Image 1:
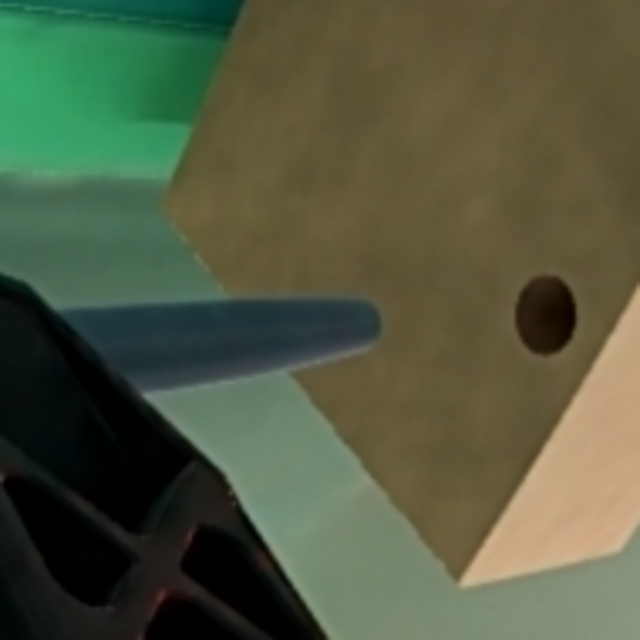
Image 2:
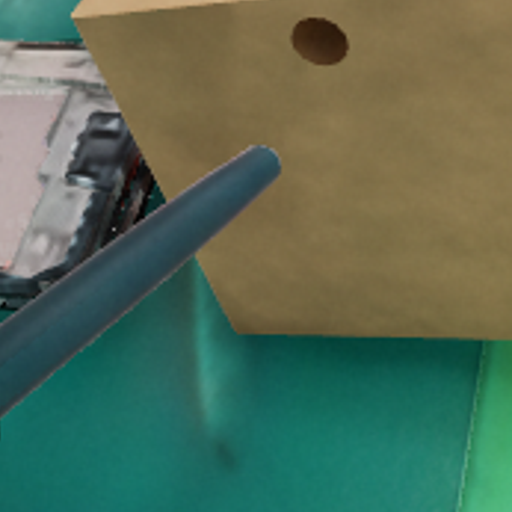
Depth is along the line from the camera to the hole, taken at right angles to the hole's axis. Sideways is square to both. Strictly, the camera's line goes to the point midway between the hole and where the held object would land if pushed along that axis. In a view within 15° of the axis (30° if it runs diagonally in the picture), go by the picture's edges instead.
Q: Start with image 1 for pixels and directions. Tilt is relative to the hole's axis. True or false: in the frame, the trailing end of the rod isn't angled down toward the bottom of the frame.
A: False
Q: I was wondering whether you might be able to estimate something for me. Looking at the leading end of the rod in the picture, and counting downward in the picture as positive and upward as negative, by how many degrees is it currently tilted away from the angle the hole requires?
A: -3°
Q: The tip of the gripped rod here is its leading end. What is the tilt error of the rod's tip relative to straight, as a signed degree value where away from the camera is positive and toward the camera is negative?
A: +20°
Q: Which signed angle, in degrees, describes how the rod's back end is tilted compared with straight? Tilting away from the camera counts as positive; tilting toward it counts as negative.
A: -20°
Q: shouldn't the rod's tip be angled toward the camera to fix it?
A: yes
